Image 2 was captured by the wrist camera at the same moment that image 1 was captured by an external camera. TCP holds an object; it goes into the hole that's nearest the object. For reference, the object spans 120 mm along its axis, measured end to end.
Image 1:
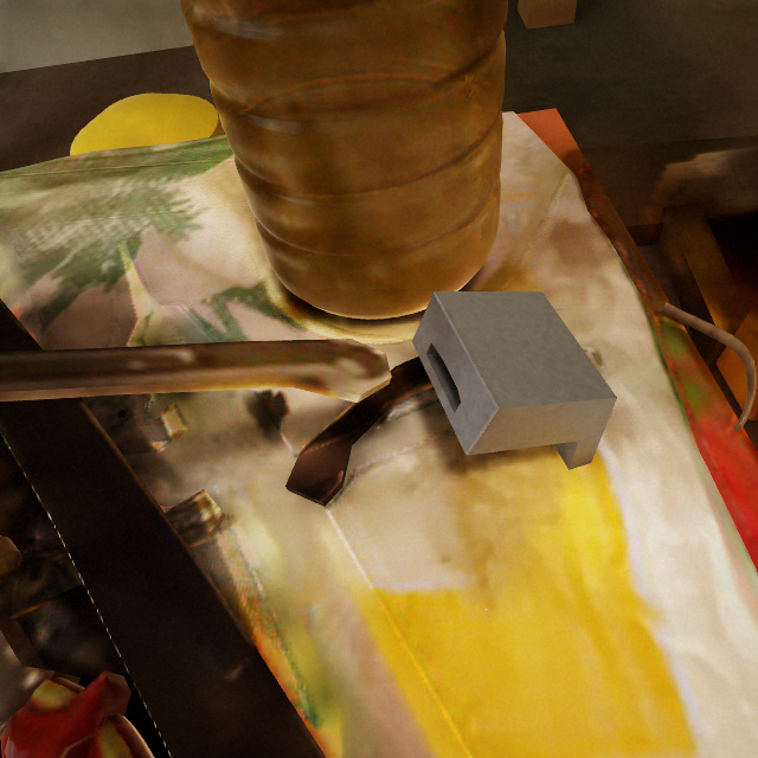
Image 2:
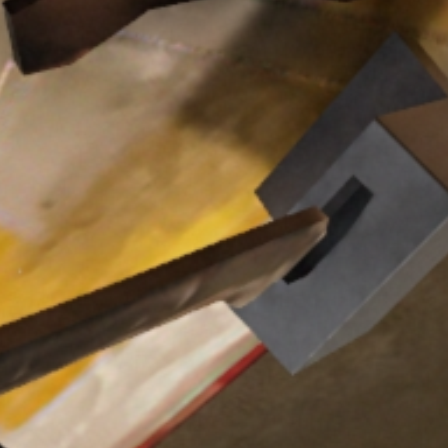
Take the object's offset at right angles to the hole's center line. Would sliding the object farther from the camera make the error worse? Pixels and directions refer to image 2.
No
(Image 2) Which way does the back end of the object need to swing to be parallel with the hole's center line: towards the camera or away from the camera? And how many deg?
0°
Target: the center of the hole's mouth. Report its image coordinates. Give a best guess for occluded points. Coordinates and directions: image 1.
[443, 375]
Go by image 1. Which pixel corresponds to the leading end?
[389, 366]
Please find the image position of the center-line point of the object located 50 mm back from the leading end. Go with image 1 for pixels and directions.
[160, 379]
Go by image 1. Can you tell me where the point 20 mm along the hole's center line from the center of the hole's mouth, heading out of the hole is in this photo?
[367, 380]
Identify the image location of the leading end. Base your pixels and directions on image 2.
[303, 245]
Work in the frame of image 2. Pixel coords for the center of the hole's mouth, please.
[322, 233]
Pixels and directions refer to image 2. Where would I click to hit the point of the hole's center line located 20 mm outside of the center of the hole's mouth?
[267, 255]
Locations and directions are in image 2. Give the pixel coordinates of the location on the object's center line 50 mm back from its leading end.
[131, 320]
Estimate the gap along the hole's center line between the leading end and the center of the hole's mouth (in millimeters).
14.2 mm
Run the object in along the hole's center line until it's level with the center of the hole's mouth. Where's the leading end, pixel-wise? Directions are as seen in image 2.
[341, 230]
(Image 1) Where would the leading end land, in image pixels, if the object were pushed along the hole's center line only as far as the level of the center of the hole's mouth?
[442, 363]
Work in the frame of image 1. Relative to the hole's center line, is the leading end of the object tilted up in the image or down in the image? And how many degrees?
0°
